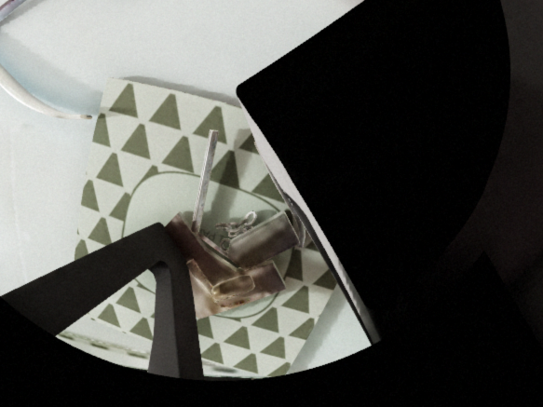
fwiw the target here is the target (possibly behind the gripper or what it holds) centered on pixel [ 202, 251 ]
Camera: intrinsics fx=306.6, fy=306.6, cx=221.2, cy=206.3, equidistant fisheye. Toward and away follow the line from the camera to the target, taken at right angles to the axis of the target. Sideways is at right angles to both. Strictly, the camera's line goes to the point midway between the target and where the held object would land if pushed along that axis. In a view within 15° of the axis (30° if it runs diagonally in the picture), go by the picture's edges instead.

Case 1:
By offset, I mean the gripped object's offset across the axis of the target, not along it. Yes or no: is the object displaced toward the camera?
Yes
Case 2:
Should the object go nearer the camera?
No
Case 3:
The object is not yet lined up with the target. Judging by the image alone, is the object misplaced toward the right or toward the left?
Toward the right
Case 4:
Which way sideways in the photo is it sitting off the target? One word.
right
